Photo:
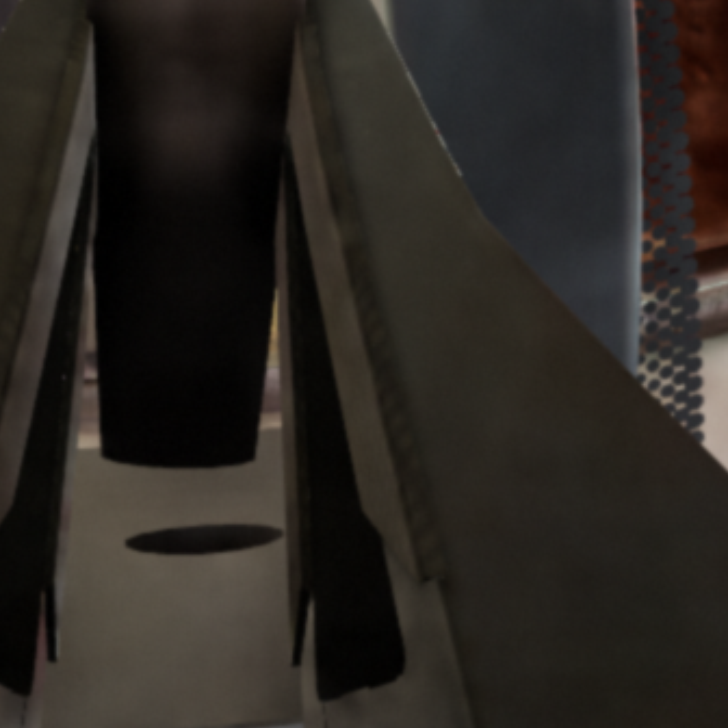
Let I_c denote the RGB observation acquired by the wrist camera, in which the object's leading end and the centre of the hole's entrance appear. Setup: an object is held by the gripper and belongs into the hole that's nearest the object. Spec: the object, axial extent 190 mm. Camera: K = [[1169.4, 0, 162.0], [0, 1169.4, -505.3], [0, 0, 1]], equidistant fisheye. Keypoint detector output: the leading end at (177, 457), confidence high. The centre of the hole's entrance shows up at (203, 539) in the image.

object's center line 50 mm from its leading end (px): (190, 153)
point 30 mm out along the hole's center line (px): (167, 364)
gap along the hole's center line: 0.020 m
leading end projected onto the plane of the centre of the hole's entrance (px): (202, 569)
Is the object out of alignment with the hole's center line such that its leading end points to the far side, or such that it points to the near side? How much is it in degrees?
far side, 18°
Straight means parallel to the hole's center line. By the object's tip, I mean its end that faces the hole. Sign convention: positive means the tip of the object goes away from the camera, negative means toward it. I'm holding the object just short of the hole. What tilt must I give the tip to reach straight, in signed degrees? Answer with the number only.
-18
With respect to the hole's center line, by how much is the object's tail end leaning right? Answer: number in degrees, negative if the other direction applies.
7
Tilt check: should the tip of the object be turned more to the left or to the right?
right
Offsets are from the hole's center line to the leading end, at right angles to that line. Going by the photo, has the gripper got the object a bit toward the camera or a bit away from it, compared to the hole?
A bit toward the camera, 5 mm.
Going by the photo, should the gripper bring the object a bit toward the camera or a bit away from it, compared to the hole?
A bit away from the camera, 5 mm.
